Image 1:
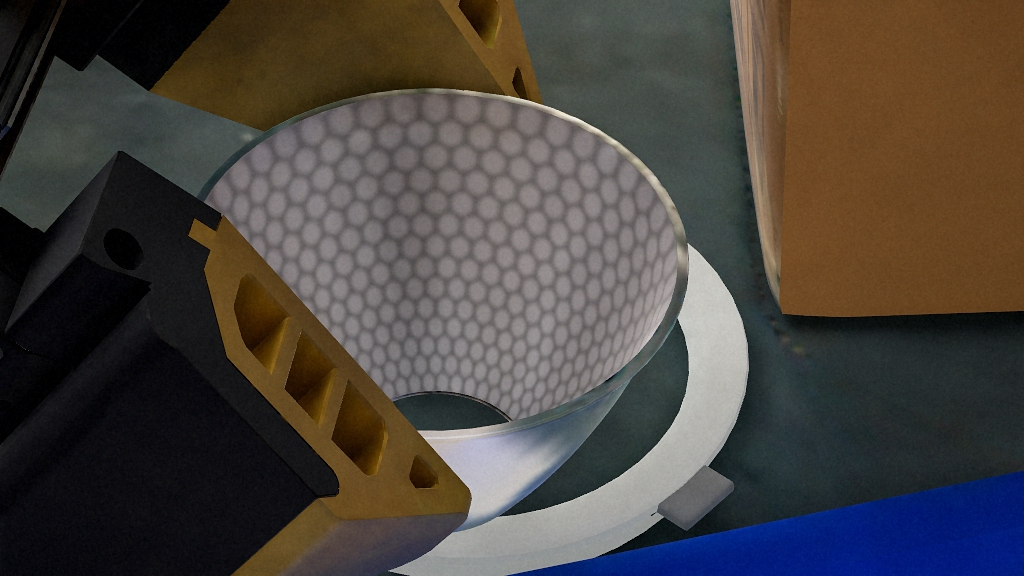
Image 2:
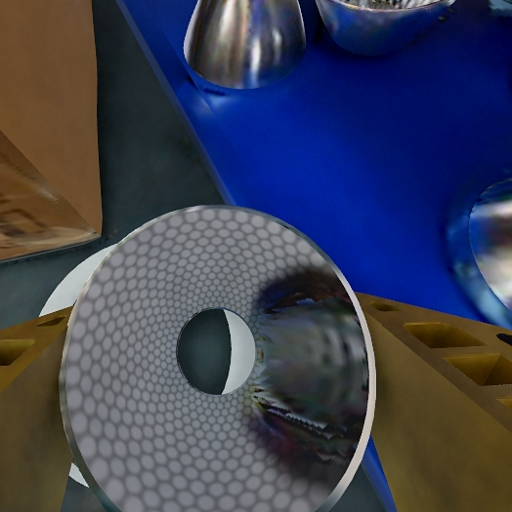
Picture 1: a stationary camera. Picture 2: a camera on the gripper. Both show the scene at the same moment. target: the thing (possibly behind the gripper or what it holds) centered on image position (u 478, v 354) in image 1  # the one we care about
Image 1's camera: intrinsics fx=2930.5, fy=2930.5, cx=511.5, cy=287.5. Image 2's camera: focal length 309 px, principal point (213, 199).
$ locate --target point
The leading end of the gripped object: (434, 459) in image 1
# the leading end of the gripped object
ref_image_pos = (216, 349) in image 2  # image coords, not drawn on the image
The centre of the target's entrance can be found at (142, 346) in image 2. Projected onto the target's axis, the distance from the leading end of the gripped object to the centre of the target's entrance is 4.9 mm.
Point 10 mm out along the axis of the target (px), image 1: (475, 311)
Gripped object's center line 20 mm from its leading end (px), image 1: (434, 371)
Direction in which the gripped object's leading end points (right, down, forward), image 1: [-0.01, 0.72, 0.69]
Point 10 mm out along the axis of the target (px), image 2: (136, 347)
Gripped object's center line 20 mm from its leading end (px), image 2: (216, 346)
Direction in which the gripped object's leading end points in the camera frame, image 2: [0.01, 0.47, 0.88]
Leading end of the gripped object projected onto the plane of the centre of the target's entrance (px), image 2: (216, 348)
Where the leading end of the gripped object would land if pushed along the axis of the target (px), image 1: (436, 480)

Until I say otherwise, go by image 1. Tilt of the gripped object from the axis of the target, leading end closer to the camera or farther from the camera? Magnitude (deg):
0.8° farther

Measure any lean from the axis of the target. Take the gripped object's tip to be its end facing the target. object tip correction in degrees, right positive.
3.0

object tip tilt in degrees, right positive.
-3.0

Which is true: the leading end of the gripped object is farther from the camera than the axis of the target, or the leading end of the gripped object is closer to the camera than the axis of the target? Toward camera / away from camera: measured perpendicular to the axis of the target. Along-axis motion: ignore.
Closer

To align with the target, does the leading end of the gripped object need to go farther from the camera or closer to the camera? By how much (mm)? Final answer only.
27.8 mm farther

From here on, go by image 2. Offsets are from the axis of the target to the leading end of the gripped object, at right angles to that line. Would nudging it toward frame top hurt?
No

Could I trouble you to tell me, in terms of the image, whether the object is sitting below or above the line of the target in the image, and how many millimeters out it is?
Below, 0.7 mm
